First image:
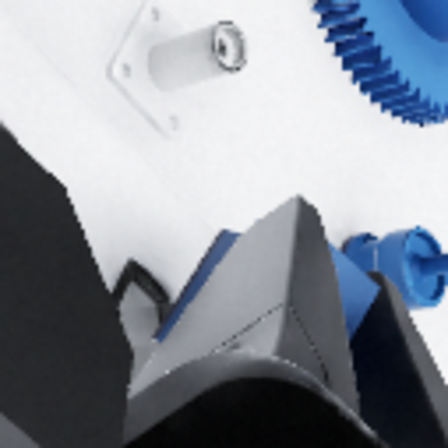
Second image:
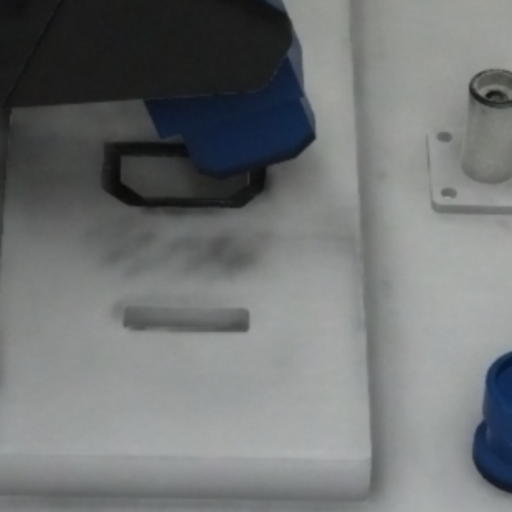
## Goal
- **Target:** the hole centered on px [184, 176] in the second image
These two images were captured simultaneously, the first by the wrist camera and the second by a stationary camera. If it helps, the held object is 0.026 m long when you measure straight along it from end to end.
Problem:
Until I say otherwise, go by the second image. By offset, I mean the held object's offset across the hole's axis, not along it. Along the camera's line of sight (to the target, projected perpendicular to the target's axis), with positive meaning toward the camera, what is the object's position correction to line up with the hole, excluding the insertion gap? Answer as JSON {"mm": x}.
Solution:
{"mm": -2.8}
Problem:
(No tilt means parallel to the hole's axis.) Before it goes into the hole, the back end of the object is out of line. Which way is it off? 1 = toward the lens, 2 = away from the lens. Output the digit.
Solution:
2
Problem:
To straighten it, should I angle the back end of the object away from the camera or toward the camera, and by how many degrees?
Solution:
Toward the camera, 5 degrees
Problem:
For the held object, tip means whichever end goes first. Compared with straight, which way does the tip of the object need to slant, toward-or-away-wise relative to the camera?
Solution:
Away from the camera
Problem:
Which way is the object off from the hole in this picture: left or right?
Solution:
right
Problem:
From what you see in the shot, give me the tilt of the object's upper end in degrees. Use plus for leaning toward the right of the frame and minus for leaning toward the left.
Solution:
-22°
